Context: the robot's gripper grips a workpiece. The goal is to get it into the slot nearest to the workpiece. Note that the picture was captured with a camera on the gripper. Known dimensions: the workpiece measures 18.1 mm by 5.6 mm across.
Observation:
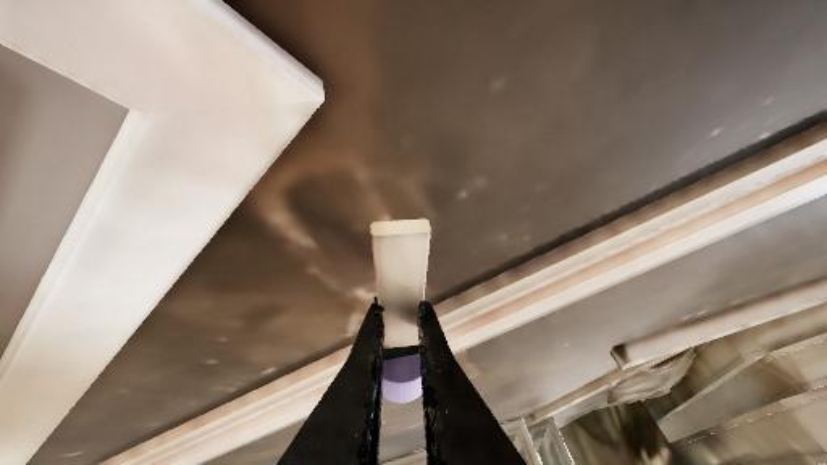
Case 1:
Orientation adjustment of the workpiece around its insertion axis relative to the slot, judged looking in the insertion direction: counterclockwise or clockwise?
counterclockwise
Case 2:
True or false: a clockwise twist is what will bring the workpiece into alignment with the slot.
False
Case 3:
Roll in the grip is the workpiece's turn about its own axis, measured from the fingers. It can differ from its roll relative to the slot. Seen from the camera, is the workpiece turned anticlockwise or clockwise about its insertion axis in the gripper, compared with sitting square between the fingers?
Anticlockwise
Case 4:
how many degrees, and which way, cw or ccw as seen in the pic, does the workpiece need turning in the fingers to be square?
4.9° cw
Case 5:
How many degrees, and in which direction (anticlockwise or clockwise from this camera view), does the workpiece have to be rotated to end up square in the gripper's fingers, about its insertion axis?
4.9°, clockwise
